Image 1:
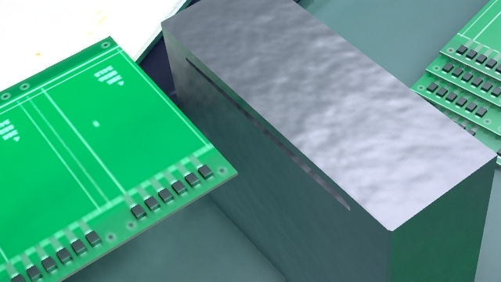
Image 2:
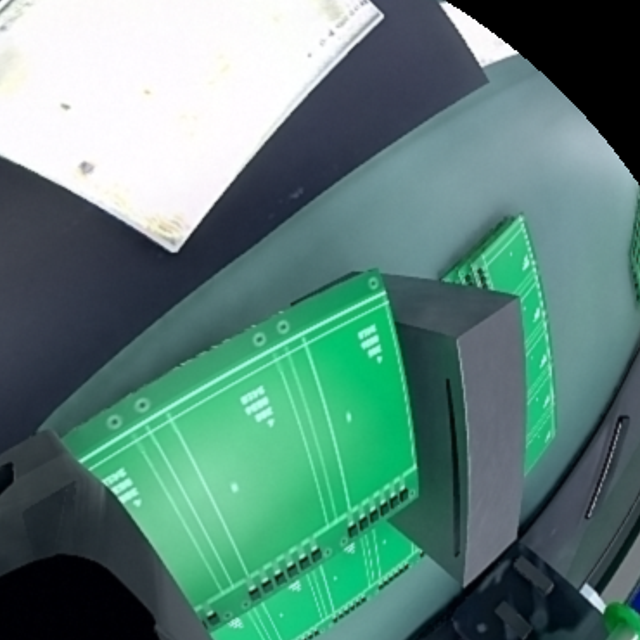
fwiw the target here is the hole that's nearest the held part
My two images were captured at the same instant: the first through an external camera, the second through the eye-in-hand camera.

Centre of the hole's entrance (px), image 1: [260, 127]
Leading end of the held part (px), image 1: [168, 99]
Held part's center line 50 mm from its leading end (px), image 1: [32, 174]
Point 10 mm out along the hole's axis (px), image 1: [234, 144]
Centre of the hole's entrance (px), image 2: [455, 481]
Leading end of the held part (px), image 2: [407, 396]
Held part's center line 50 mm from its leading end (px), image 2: [280, 476]
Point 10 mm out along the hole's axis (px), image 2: [437, 496]
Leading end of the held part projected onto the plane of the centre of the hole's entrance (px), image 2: [428, 381]
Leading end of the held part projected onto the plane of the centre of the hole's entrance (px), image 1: [196, 83]
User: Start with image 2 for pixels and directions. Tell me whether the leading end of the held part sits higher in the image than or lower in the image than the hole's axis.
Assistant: Higher
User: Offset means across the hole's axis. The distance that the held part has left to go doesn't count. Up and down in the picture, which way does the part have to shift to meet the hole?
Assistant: Down
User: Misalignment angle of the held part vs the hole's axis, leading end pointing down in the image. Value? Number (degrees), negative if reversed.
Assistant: 1
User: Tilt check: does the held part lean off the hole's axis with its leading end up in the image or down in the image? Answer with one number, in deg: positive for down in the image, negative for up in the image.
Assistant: 1
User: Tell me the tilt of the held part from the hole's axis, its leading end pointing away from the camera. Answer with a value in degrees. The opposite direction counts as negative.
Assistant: 1
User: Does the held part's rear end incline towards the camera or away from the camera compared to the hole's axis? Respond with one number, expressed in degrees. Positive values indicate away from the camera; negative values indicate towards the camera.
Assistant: -1
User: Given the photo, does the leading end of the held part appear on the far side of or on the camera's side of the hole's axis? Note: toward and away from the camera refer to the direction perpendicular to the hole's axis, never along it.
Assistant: Camera's side
